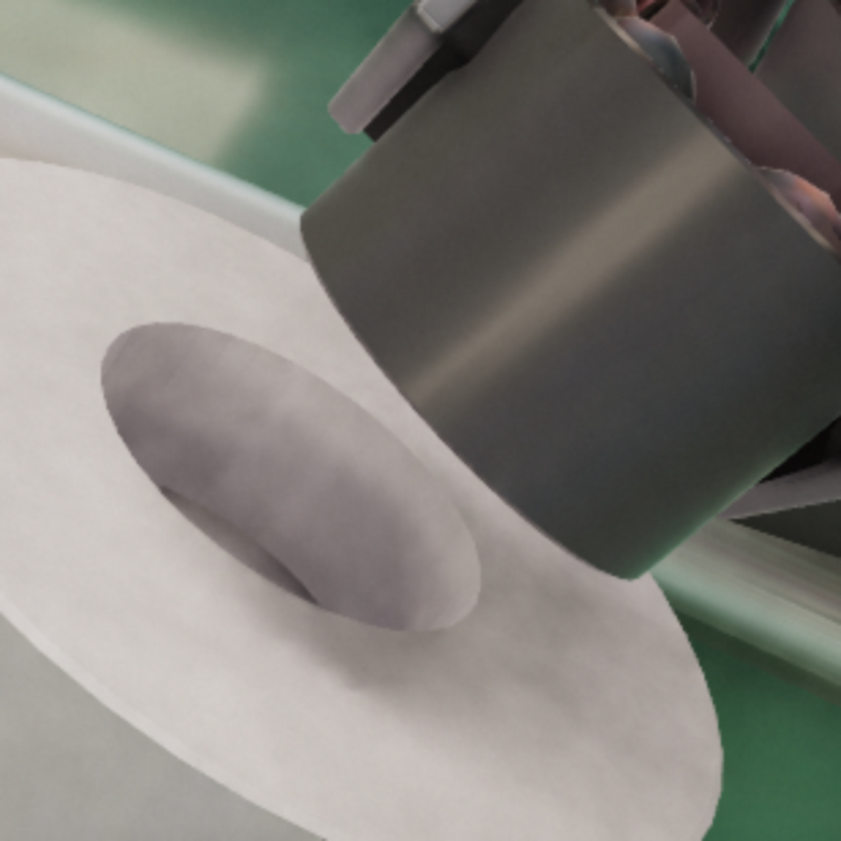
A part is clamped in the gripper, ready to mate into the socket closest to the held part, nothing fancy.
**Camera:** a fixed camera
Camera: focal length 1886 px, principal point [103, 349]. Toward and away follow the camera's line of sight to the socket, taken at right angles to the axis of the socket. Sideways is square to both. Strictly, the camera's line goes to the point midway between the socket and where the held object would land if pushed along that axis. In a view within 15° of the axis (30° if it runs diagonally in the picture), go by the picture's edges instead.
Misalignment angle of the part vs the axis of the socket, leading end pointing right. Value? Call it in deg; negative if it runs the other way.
-11
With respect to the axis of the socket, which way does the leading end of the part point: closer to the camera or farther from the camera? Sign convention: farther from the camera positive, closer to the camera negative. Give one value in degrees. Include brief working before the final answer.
If it were straight, the part would be seen about 69° from end-on
It's seen about 79° from end-on
Its tail end leans 79 - 69 = 10° farther from the camera, so its leading end points closer to the camera
So: -10
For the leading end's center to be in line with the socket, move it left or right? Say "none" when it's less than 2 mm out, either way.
left
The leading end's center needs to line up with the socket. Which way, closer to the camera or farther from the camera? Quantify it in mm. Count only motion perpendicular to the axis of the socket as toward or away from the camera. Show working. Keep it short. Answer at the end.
Leading end at [468, 390], socket at [294, 466]
Gap along the axis ≈ 22.2 mm
Pushed straight in, it lands at [338, 559]
Its miss has a component of 47.5 px closer to the camera
Scale that way ≈ 4.49 px/mm
Offset = 47.5 / 4.49 = 10.6 mm
So: 10.6 mm farther
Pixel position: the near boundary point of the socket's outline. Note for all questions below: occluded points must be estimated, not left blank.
[224, 551]
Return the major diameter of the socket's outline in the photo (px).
449
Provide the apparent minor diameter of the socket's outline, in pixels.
196
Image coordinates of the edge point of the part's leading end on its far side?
[486, 346]
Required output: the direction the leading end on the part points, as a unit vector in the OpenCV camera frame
[-0.68, 0.66, 0.32]
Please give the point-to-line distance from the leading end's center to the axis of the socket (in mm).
13.9
